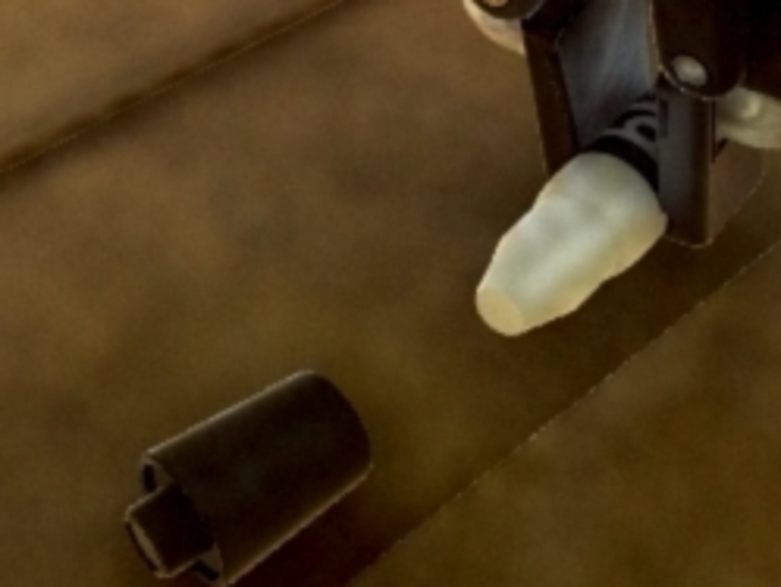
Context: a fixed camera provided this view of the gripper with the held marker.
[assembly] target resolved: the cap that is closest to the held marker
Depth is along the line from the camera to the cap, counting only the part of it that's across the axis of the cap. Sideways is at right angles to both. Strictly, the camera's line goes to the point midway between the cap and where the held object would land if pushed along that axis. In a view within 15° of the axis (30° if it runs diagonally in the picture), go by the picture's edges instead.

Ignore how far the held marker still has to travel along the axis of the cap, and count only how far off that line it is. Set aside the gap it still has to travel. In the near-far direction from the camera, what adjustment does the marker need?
Move it nearer the camera.
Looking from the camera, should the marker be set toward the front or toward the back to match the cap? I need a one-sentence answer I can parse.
It should be set toward the front.
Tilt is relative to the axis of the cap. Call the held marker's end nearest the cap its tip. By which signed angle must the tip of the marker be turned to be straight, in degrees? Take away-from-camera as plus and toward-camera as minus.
+5°
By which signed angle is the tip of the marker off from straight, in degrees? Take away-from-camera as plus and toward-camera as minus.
-5°
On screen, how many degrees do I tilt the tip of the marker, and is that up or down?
9°, up
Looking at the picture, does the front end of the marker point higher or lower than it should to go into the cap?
lower
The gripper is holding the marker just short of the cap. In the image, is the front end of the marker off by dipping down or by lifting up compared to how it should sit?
down
